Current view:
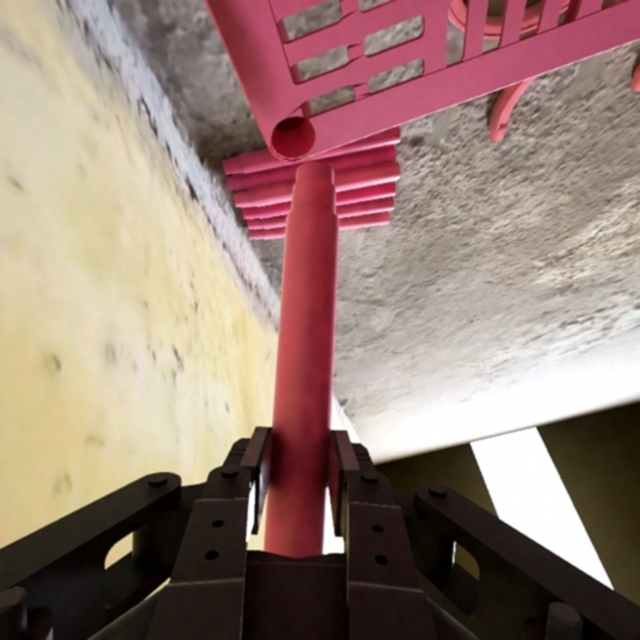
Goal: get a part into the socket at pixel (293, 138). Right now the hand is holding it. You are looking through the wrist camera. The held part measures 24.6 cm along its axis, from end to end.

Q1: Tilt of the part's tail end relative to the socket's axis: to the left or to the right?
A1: Left

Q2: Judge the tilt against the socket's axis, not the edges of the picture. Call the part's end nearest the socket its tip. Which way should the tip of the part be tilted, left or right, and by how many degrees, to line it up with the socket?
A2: Left, 17 degrees

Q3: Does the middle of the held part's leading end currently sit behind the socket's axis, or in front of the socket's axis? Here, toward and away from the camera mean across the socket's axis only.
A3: Behind

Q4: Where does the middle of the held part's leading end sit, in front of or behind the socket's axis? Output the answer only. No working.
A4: Behind

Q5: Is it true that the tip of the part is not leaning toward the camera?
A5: No

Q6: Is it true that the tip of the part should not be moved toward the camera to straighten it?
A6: Yes

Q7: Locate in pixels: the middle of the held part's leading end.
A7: [315, 172]

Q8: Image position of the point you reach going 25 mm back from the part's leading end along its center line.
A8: [312, 221]

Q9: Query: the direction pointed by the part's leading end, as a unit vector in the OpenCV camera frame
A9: [0.05, -0.98, 0.20]

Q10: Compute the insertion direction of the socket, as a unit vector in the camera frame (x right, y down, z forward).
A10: [-0.19, -0.85, 0.48]

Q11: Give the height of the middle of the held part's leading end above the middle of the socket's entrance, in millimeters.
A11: 14.9 mm

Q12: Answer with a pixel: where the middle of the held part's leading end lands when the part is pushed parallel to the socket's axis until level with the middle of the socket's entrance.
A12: [309, 153]
